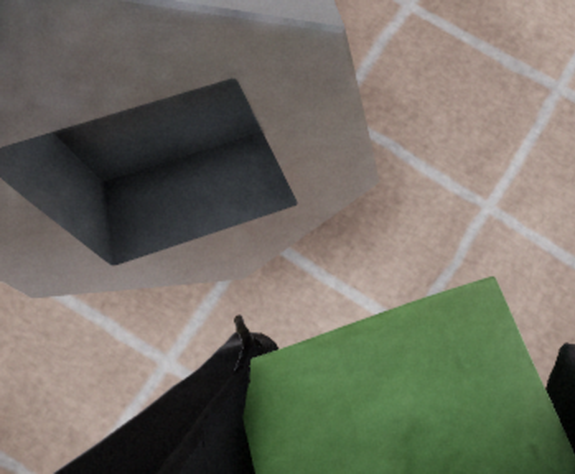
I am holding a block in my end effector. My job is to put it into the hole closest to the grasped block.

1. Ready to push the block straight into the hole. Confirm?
No. Swing the block's rear end 3° closer to the camera, pivoting on its leading end. Turn it 3° counterclockwise, as seen from its rear end. Move the block 24.6 mm left and 1.5 mm closer to the camera. Then guide it straight in.
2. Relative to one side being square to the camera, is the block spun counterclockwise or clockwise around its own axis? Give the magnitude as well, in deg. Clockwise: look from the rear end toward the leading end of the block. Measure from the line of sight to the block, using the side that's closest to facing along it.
1° clockwise
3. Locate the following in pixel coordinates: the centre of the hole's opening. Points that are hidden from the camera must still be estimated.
x=164, y=185
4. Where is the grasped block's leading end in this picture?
x=373, y=347
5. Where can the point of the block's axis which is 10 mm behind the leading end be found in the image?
x=394, y=412
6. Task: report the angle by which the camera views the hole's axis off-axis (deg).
52
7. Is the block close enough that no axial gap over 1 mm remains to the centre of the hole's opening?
No
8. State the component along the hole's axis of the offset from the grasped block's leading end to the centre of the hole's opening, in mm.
36.4
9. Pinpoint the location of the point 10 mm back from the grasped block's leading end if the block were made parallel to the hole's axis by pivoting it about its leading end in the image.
x=394, y=411
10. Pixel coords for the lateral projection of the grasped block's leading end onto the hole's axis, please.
x=201, y=395
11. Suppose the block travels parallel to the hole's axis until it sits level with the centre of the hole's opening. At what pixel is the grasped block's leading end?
x=312, y=160
